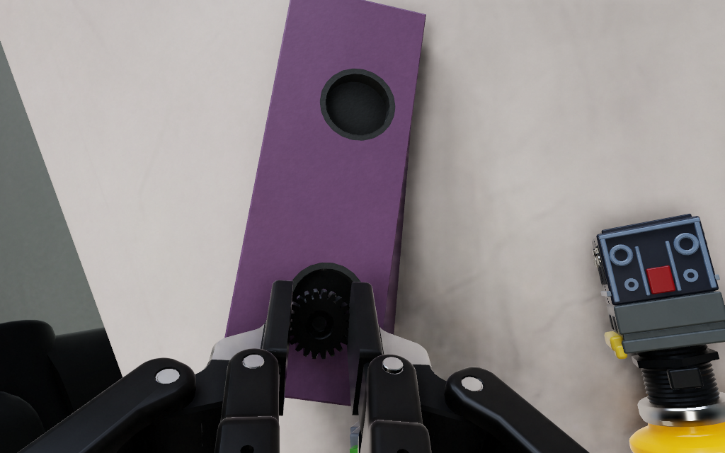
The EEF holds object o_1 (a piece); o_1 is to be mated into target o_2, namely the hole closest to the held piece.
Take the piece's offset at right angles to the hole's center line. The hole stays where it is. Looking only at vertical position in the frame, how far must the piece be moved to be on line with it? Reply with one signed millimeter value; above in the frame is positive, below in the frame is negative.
+6.0 mm
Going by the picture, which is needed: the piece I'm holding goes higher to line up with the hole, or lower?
higher
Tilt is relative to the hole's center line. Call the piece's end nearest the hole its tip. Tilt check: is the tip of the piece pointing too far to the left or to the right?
right
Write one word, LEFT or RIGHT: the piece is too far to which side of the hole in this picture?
LEFT
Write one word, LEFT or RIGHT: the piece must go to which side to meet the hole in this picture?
RIGHT
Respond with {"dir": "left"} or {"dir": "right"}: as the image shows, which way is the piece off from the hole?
{"dir": "left"}
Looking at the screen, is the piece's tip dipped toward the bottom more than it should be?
No
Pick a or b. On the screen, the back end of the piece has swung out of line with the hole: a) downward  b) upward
a
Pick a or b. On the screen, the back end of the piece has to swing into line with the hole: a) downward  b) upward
b
